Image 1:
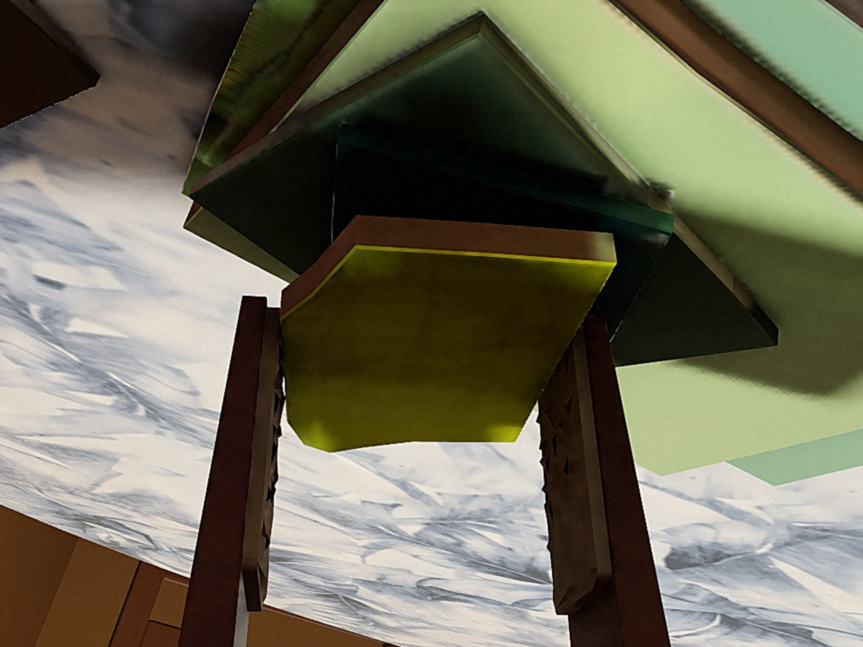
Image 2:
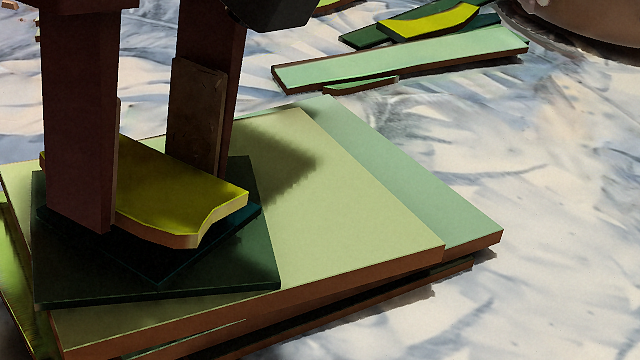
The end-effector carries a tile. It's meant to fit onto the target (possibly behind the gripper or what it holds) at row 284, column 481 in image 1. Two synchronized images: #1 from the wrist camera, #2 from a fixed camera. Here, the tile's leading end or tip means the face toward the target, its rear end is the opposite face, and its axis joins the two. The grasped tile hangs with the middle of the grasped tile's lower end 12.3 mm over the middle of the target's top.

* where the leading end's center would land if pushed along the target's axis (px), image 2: (143, 222)
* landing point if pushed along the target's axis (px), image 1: (434, 283)
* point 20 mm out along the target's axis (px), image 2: (149, 159)
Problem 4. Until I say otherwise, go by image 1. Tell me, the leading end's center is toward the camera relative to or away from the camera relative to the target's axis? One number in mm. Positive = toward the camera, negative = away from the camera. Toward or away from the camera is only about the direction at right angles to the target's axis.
-3
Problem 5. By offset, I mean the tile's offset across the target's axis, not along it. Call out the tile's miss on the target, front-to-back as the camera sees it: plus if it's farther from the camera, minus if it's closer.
+3 mm
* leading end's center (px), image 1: (418, 348)
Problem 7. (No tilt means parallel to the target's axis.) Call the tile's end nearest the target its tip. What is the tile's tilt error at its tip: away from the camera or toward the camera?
The tip is off by 3° away from the camera.
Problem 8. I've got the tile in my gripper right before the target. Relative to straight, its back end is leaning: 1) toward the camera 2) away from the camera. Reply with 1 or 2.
1
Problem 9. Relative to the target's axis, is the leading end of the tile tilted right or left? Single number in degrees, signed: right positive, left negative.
-13
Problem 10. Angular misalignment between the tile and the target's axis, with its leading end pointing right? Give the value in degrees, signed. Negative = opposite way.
-13
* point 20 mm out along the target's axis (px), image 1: (456, 394)
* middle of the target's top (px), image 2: (151, 207)
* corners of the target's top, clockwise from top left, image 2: (34, 209), (146, 144), (262, 206), (157, 286)
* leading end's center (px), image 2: (141, 193)
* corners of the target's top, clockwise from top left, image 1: (332, 141), (697, 235), (585, 386), (326, 319)
